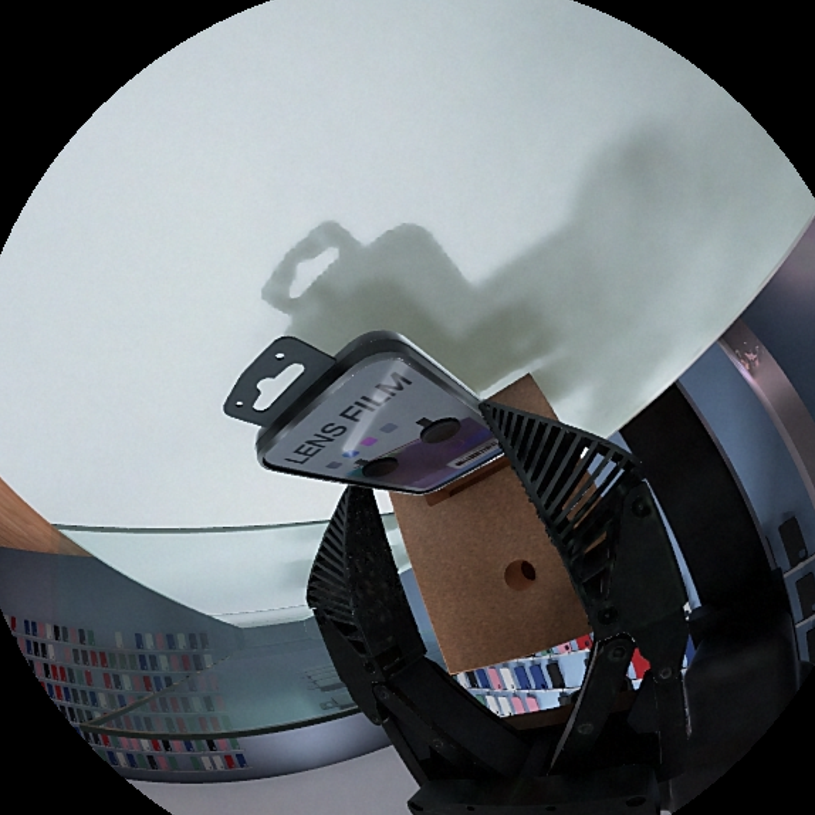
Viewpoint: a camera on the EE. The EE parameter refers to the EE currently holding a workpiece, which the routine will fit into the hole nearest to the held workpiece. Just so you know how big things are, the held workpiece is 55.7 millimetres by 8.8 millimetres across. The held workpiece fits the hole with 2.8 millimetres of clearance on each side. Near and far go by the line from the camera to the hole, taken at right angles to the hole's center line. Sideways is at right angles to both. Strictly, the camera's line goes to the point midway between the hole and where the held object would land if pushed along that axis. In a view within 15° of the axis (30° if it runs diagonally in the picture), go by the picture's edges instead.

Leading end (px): (468, 464)
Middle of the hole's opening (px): (474, 468)
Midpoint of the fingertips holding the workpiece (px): (399, 419)
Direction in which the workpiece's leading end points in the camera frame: [0.55, 0.24, 0.80]
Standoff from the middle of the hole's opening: 8.3 mm
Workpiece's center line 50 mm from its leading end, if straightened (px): (410, 433)
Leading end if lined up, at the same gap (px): (468, 465)
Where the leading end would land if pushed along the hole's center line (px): (474, 467)

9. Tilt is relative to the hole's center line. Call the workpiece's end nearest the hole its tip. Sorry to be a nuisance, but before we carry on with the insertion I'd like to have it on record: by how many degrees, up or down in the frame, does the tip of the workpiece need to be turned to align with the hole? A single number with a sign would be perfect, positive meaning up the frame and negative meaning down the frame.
-4°

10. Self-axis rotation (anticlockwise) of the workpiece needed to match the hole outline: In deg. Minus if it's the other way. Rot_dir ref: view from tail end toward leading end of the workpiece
+2

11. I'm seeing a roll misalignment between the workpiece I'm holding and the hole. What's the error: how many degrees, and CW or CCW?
2° CW
